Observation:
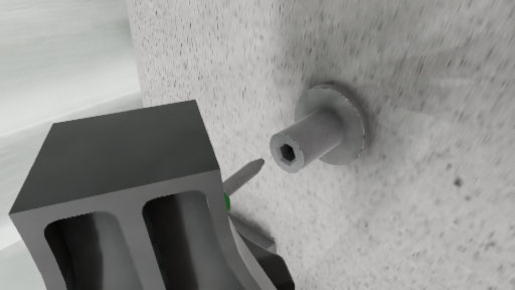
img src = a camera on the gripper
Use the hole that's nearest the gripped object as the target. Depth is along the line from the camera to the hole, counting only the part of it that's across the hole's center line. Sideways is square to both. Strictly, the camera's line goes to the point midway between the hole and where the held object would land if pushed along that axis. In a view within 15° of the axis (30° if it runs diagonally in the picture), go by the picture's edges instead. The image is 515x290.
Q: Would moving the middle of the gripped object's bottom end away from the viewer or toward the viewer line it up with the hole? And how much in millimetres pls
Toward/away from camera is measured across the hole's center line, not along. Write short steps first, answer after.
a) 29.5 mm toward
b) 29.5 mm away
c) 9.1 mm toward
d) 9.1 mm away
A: Leading end at [262, 160], hole at [285, 153]
Gap along the axis ≈ 7.5 mm
Pushed straight in, it lands at [272, 154]
Its miss has a component of 11.2 px away from the viewer
Scale that way ≈ 1.23 px/mm
Offset = 11.2 / 1.23 = 9.1 mm
Answer: c

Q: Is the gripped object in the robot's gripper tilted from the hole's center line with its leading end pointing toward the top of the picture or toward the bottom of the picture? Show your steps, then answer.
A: Leading end at [262, 160]
20 mm back along its center line: [235, 181]
If it were straight, that would be at [232, 178]
The difference has a component of 4.0 px toward the bottom of the picture
At about 2.16 px/mm, that's 4.0 / 2.16 = 1.9 mm
Its rear end leans asin(1.9 / 20) = 5° that way, so its leading end points toward the top of the picture
Answer: Up

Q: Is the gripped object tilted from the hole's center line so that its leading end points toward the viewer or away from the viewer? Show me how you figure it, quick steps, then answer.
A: If it were straight, the gripped object would be seen about 55° from end-on
It's seen about 52° from end-on
Its rear end leans 55 - 52 = 3° toward the viewer, so its leading end points away from the viewer
Answer: Away
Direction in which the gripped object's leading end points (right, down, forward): [0.63, -0.46, 0.62]
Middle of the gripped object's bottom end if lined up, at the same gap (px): [275, 160]
